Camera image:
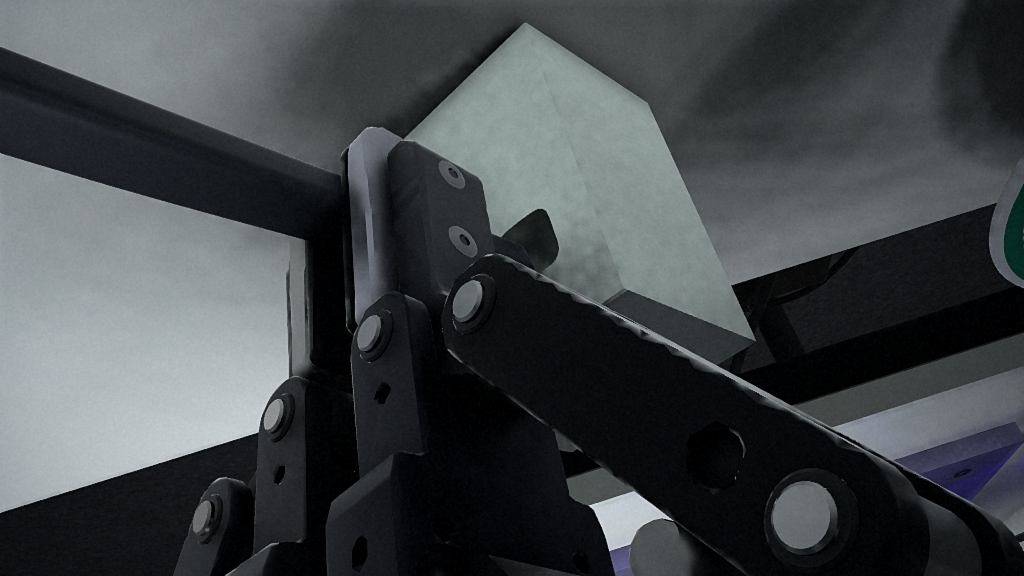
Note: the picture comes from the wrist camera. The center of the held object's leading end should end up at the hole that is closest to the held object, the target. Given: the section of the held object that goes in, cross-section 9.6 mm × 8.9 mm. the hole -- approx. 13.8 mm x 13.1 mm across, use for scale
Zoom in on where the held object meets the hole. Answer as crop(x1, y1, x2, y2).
crop(440, 160, 640, 360)
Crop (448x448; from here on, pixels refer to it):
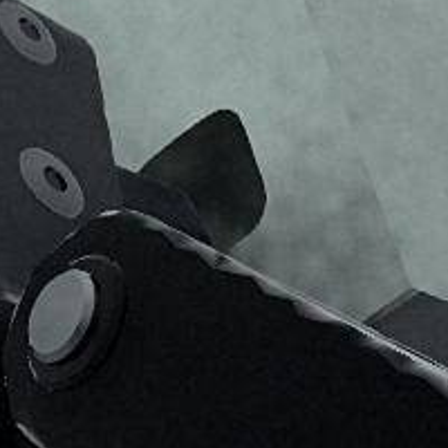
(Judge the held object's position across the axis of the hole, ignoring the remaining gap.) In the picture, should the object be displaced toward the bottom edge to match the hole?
No
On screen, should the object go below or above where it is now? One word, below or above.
above
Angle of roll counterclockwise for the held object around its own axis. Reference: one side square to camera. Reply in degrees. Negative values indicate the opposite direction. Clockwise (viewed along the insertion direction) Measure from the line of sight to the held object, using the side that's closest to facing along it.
-34.2
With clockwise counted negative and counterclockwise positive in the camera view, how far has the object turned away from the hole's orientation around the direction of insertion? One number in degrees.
+9.4°
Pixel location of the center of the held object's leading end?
(169, 251)
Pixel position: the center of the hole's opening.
(195, 197)
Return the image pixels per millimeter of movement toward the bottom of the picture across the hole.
11.7
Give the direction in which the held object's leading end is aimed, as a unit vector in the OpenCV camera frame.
[0.69, 0.21, 0.69]
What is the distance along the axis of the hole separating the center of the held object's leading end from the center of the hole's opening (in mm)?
1.2 mm
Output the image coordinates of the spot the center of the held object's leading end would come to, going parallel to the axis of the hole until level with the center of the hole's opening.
(179, 254)
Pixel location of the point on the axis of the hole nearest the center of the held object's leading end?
(186, 193)
